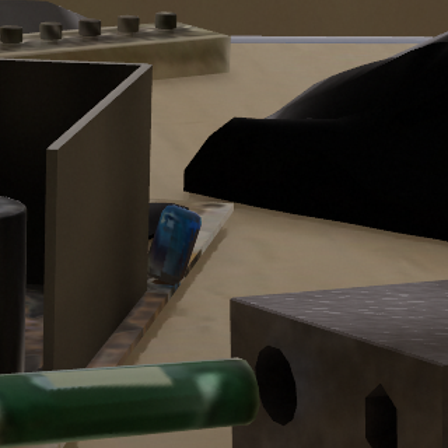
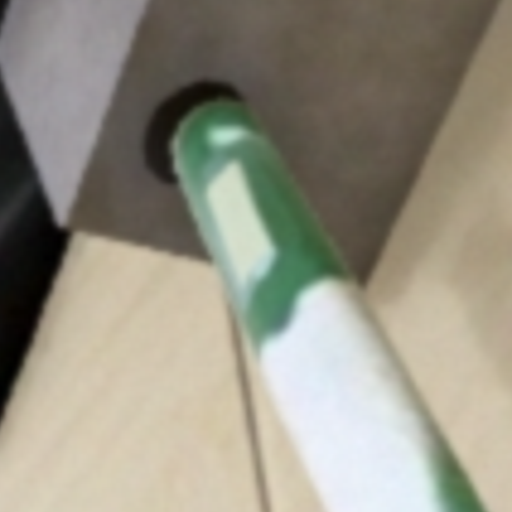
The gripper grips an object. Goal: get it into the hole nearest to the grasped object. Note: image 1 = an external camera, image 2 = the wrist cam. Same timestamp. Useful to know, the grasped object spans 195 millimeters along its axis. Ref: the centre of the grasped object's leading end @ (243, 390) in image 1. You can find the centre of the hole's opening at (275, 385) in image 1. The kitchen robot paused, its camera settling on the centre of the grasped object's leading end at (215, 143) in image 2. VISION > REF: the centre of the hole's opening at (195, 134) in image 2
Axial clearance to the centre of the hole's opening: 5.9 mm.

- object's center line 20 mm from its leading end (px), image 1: (110, 402)
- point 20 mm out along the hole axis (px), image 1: (143, 398)
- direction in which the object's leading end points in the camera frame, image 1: [0.88, -0.04, 0.47]
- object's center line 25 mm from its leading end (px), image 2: (277, 261)
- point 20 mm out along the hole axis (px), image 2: (242, 229)
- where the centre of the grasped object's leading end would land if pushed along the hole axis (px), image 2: (202, 116)
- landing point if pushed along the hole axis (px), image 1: (282, 387)

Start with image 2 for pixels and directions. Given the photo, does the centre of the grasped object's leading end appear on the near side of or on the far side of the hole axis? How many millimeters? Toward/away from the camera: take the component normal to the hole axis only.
2 mm to the near side

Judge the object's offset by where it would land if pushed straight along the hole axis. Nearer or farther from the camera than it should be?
nearer

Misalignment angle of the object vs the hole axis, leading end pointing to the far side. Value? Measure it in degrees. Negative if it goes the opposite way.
2

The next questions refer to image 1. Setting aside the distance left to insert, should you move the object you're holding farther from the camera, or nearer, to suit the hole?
Farther
